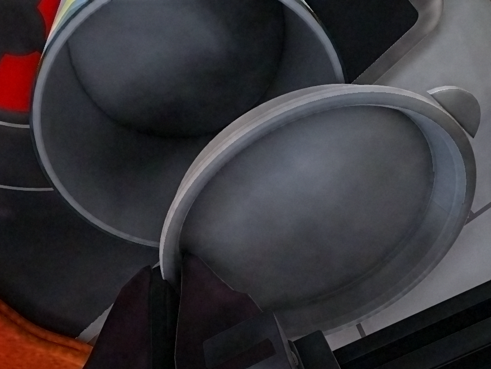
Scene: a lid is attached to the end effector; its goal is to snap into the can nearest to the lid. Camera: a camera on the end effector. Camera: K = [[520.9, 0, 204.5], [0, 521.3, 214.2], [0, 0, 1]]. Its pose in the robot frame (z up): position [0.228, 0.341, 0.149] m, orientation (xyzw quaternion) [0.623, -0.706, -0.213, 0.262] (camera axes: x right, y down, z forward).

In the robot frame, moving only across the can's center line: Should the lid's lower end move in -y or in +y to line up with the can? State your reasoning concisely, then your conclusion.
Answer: Move right ≈ -17.1 mm, along [0.21, -0.98, 0.00]
Move away from the camera ≈ -21.8 mm, along [-0.98, -0.21, 0.00]
y: -17.1 × -0.98 + -21.8 × -0.21 = 21.3 mm
Final answer: +y
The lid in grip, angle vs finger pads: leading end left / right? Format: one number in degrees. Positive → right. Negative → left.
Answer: 0
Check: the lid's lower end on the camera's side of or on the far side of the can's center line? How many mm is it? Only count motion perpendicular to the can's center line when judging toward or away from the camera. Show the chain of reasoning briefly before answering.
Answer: Leading end at (304, 211), can at (194, 134)
Gap along the axis ≈ 7.0 mm
Pushed straight in, it lands at (296, 191)
Its miss has a component of 85.0 px away from the camera
Scale that way ≈ 3.89 px/mm
Offset = 85.0 / 3.89 = 21.9 mm
Final answer: far side, 21.9 mm
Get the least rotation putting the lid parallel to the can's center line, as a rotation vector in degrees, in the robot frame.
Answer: [-7, 1, 0]
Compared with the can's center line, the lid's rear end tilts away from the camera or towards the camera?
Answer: away
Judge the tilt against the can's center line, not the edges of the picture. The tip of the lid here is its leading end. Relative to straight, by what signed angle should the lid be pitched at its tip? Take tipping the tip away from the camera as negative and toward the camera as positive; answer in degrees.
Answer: -3°
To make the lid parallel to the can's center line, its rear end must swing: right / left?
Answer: left
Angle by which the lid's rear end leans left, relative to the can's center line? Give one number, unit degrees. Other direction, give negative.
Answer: -6
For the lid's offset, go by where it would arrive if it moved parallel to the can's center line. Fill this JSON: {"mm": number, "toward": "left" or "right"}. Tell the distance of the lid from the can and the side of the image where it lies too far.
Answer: {"mm": 17.1, "toward": "right"}
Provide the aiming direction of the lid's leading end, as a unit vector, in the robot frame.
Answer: [0.02, 0.12, -0.99]
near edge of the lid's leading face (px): (279, 94)
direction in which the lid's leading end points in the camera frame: [-0.22, -0.62, 0.75]
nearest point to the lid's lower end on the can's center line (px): (197, 153)
